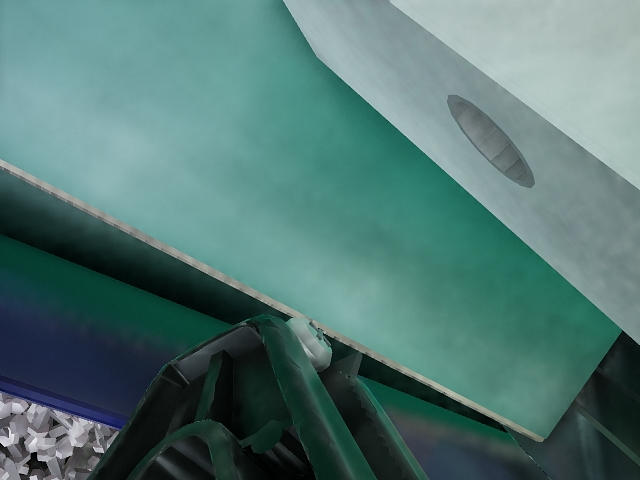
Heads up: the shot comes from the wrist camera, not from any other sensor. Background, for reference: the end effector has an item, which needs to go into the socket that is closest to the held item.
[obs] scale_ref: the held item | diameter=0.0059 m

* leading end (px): [320, 333]
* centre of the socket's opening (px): [489, 141]
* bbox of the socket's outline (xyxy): [453, 101, 527, 181]
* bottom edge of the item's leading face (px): [340, 357]
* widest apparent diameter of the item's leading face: 61 px
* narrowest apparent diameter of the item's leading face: 11 px
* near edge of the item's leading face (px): [316, 337]
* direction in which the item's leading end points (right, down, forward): [0.77, -0.64, -0.10]
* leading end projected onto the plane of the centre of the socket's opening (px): [509, 163]
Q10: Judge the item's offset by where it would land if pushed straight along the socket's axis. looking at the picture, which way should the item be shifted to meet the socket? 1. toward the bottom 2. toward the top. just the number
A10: 2
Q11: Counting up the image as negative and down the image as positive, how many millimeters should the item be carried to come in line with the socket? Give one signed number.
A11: -3 mm
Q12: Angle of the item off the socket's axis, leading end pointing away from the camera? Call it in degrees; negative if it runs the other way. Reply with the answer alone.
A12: -5
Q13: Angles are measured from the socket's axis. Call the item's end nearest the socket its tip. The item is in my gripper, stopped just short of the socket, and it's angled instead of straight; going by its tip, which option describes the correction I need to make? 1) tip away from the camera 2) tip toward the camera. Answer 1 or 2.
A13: 1
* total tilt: 6°
